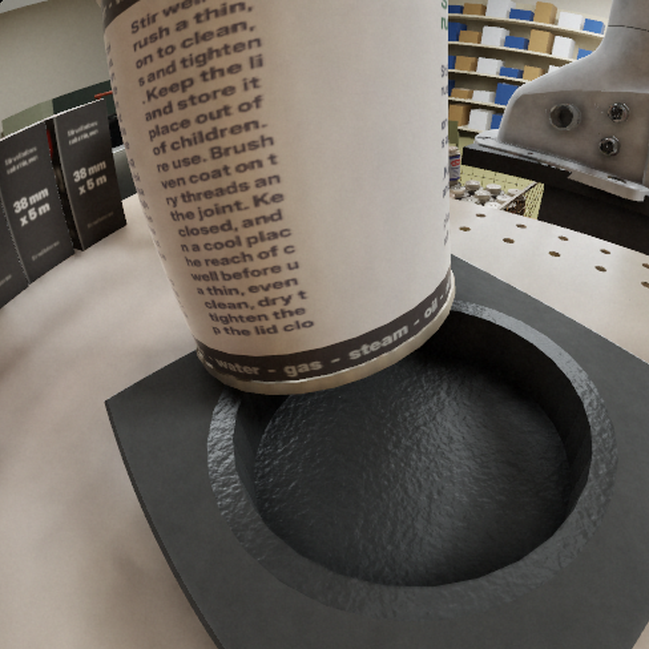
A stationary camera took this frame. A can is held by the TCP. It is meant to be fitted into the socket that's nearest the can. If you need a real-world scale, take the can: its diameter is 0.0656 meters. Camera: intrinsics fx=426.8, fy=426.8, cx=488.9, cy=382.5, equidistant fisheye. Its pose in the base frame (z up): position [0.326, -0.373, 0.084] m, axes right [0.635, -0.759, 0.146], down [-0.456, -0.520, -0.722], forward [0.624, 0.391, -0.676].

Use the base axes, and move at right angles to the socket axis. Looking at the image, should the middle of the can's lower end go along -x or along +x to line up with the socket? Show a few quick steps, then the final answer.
Move right ≈ 18.6 mm, along [0.82, -0.57, 0.00]
Move to the far side ≈ -34.1 mm, along [0.57, 0.82, 0.00]
x: 18.6 × 0.82 + -34.1 × 0.57 = -4.2 mm
Answer: -x

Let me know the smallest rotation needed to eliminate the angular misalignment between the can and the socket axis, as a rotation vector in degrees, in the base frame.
[5, 5, 0]

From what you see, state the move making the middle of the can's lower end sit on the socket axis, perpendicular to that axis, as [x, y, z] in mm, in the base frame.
[-4.2, -38.6, 0.0]

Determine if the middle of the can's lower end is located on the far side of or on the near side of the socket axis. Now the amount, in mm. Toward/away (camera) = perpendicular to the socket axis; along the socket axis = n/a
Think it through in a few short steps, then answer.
Bottom at (321, 298), socket at (413, 408)
Gap along the axis ≈ 4.7 mm
Pushed straight in, it lands at (322, 314)
Its miss has a component of 99.4 px to the far side
Scale that way ≈ 2.91 px/mm
Offset = 99.4 / 2.91 = 34.2 mm
Answer: 34.2 mm to the far side

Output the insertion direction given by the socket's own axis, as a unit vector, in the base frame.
[0.00, 0.00, -1.00]

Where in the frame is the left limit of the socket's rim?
(234, 423)

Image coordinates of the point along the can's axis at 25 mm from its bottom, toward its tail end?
(300, 202)

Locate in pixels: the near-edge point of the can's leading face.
(314, 393)

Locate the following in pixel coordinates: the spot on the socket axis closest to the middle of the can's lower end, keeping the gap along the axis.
(414, 390)
